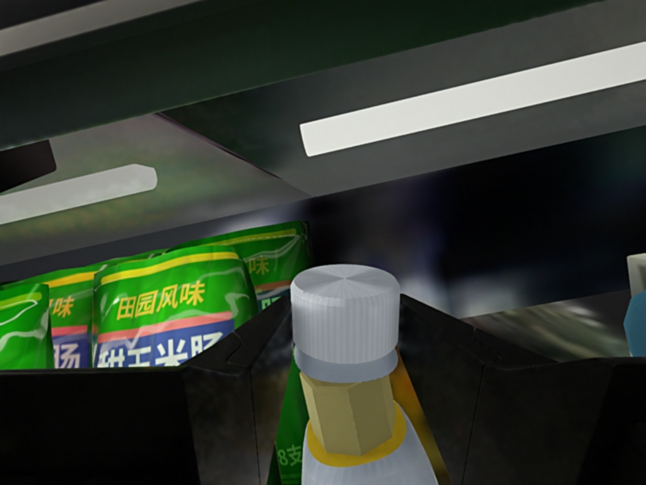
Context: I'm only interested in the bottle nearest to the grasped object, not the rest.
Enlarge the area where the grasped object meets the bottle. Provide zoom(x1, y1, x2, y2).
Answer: zoom(240, 220, 440, 420)
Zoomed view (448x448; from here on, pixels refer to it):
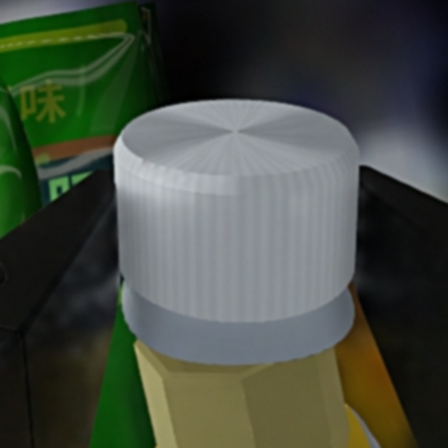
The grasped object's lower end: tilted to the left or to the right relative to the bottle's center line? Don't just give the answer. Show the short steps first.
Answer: Lower end at (234, 288)
20 mm back along its center line: (235, 171)
If it were straight, that would be at (209, 168)
The difference has a component of 24.2 px to the right
At about 6.44 px/mm, that's 24.2 / 6.44 = 3.8 mm
Its top leans asin(3.8 / 20) = 11° that way, so its lower end points to the left
Answer: left
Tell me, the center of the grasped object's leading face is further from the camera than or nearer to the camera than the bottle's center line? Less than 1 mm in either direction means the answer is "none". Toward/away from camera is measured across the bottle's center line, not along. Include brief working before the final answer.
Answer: Lower end at (234, 288), bottle at (230, 322)
Gap along the axis ≈ 5.6 mm
Pushed straight on, it lands at (241, 321)
Its miss has a component of 1.7 px nearer to the camera
Scale that way ≈ 3.16 px/mm
Offset = 1.7 / 3.16 = 0.5 mm
Answer: none
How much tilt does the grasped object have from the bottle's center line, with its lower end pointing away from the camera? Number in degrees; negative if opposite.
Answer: 7
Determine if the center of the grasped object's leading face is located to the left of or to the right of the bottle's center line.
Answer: right
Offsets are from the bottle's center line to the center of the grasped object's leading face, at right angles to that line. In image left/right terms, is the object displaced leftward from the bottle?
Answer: No
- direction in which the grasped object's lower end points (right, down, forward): [0.01, 0.98, 0.21]
